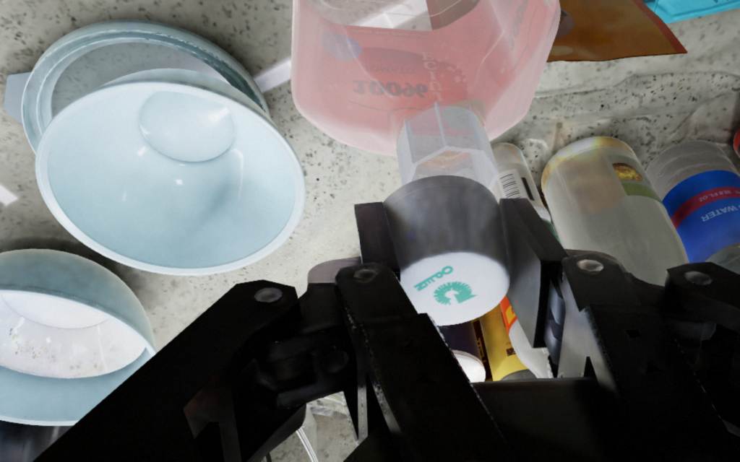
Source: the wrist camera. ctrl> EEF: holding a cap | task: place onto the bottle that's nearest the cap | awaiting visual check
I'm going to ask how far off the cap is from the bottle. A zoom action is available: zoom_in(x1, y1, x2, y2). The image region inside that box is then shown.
zoom_in(330, 60, 610, 340)
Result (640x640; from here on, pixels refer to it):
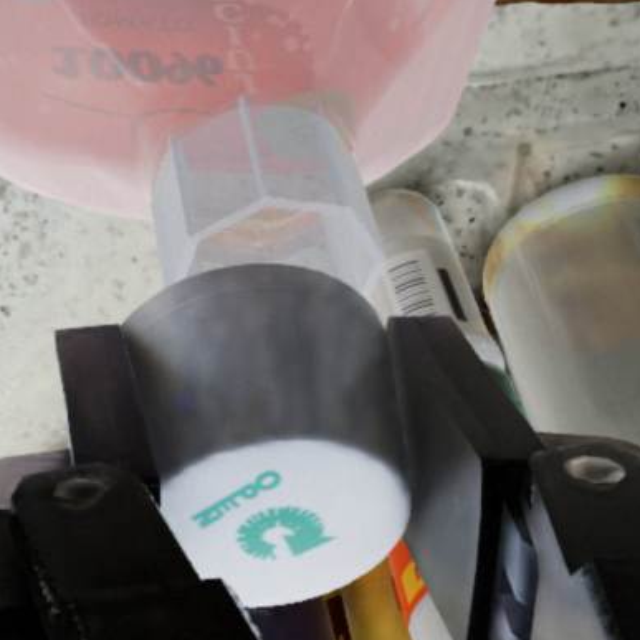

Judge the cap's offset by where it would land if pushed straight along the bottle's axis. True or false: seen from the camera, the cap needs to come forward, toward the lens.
False

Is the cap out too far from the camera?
No
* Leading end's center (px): (243, 367)
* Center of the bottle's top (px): (275, 281)
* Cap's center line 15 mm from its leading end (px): (262, 467)
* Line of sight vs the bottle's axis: 43.8°
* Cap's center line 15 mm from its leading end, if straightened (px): (263, 466)
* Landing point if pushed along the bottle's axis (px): (223, 267)
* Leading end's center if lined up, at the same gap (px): (299, 380)
